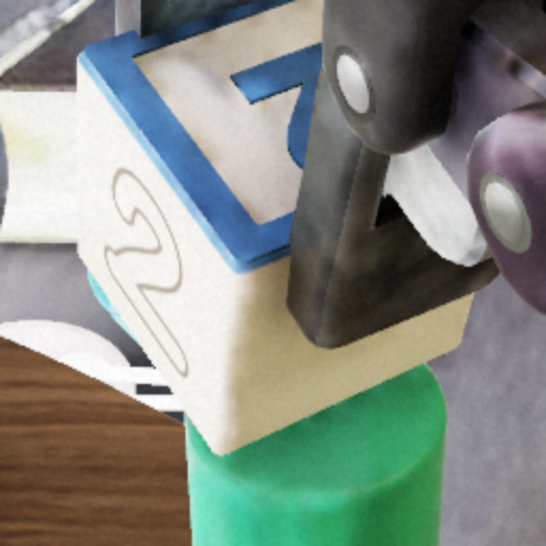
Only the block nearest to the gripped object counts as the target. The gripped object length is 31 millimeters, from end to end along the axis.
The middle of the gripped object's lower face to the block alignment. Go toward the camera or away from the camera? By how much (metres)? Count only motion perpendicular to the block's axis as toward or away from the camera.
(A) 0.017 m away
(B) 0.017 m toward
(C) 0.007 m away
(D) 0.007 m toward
D
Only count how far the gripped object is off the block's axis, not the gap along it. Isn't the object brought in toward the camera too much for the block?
No
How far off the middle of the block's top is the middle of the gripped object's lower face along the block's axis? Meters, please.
0.009 m
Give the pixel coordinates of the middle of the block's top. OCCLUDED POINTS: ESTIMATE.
(315,403)
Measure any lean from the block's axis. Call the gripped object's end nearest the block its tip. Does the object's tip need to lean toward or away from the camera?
It needs to lean toward the camera.
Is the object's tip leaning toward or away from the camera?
It's leaning away from the camera.
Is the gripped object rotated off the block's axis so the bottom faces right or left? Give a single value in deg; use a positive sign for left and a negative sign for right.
6
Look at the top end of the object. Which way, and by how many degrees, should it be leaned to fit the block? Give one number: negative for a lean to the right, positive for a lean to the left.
+6°
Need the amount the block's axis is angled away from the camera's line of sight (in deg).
47°
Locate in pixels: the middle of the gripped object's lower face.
(267,301)
